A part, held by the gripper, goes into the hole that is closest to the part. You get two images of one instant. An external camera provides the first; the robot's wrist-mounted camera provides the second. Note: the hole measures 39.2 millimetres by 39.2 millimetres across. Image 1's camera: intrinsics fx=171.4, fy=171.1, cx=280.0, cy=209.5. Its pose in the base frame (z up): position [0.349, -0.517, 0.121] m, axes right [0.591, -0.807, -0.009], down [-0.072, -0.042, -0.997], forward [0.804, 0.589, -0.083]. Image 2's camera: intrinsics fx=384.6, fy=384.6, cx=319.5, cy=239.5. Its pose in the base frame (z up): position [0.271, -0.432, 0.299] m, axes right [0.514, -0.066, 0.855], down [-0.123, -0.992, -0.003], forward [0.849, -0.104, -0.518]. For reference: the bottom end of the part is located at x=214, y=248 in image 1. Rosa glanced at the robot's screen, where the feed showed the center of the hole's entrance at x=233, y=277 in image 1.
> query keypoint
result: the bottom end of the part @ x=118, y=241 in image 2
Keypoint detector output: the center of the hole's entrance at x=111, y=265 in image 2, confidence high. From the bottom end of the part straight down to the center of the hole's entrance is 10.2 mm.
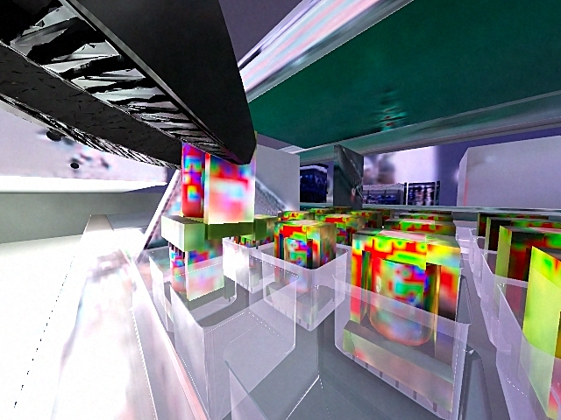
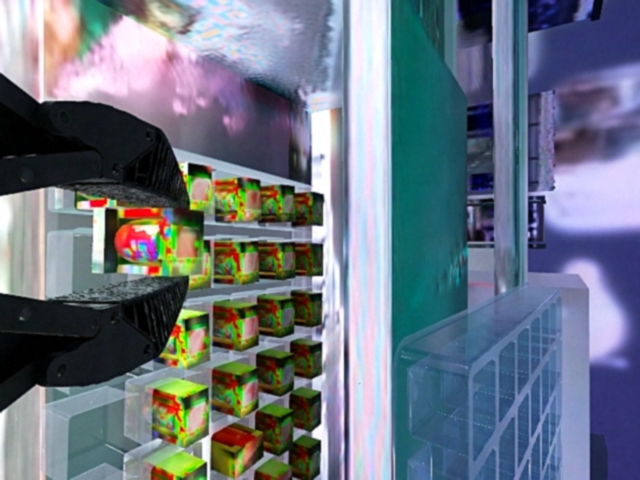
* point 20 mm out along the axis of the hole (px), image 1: x=232, y=230
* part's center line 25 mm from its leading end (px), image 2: x=150, y=241
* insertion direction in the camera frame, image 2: [-0.86, 0.00, 0.52]
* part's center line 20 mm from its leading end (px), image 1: x=215, y=204

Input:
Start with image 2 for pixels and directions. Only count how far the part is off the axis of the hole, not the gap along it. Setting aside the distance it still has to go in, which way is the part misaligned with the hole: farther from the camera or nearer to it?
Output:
Nearer
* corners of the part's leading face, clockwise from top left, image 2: x=91, y=215, x=143, y=219, x=142, y=263, x=90, y=265

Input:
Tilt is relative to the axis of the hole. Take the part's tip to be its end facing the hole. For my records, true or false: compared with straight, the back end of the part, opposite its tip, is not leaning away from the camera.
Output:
False

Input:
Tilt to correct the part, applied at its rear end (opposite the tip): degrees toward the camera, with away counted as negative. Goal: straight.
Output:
4°
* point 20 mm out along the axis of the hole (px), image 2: x=132, y=266
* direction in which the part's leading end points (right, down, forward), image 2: [-0.89, -0.01, 0.46]

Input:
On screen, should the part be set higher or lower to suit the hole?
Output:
lower

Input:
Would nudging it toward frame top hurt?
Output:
Yes
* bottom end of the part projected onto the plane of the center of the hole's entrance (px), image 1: x=215, y=269
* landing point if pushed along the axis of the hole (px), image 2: x=108, y=241

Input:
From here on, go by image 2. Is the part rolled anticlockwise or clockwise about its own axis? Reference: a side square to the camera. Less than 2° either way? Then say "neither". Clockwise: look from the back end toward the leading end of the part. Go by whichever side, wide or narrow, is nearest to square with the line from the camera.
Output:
neither

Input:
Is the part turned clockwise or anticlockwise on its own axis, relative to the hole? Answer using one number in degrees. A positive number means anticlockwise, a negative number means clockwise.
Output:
0
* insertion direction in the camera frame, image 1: [0.01, 1.00, 0.08]

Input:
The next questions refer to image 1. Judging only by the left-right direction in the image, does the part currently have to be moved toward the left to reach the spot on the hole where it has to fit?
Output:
No

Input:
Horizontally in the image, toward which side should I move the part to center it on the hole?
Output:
The right.
